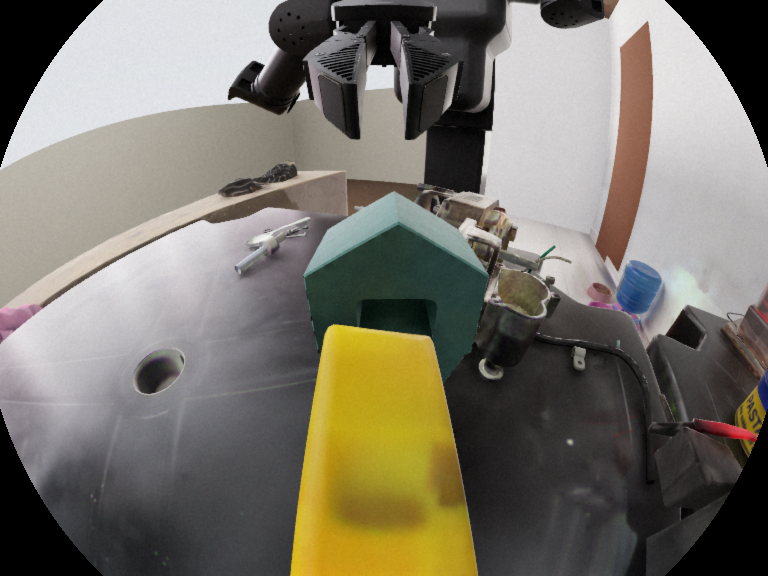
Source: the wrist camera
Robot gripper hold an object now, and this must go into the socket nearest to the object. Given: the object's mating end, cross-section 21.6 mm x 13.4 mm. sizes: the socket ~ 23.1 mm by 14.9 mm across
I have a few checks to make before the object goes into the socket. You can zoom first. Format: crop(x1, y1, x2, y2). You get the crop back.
crop(210, 160, 600, 550)
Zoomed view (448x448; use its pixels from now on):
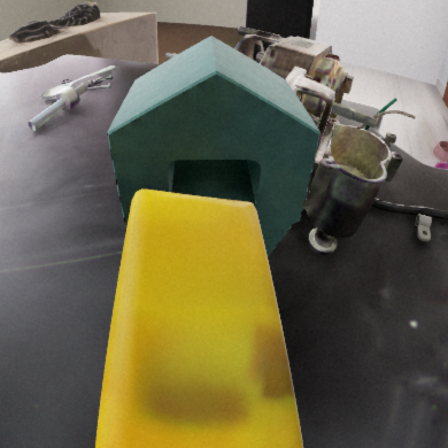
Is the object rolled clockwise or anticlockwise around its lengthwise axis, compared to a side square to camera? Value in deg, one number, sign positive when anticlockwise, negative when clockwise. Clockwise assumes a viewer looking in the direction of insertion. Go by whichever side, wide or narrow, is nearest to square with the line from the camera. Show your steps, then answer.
Across its leading end, its midline runs from (134, 208) to (247, 224)
Square to the camera, that would run from (134, 214) to (249, 218)
So it's rolled about 9° clockwise
So: -9
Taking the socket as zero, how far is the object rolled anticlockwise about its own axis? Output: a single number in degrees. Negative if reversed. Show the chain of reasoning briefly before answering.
Across its leading end, its midline runs from (134, 208) to (247, 224)
Matched to the socket, that would run from (134, 216) to (249, 216)
So it's rolled about 12° clockwise
So: -12
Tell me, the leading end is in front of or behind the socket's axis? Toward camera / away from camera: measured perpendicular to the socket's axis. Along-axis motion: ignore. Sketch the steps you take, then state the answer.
Leading end at (191, 217), socket at (214, 184)
Gap along the axis ≈ 22.6 mm
Pushed straight in, it lands at (194, 148)
Its miss has a component of 35.3 px toward the viewer
Scale that way ≈ 3.38 px/mm
Offset = 35.3 / 3.38 = 10.4 mm
So: in front
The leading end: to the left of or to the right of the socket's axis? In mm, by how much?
left, 4.7 mm
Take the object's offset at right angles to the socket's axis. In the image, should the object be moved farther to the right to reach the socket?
Yes
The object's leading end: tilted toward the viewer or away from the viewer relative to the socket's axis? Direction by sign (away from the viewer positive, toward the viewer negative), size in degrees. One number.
1
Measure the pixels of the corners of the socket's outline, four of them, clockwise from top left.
(166, 159), (262, 159), (256, 205), (170, 206)
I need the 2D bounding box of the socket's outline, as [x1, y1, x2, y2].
[166, 159, 262, 206]
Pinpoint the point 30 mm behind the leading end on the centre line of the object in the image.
(186, 389)
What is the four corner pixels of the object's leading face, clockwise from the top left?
(137, 179), (257, 198), (237, 247), (132, 232)
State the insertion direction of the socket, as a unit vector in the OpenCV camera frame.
[0.00, -0.52, 0.85]
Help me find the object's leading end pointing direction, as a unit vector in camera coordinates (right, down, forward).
[0.00, -0.51, 0.86]
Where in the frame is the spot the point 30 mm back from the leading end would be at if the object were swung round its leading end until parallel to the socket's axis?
(186, 390)
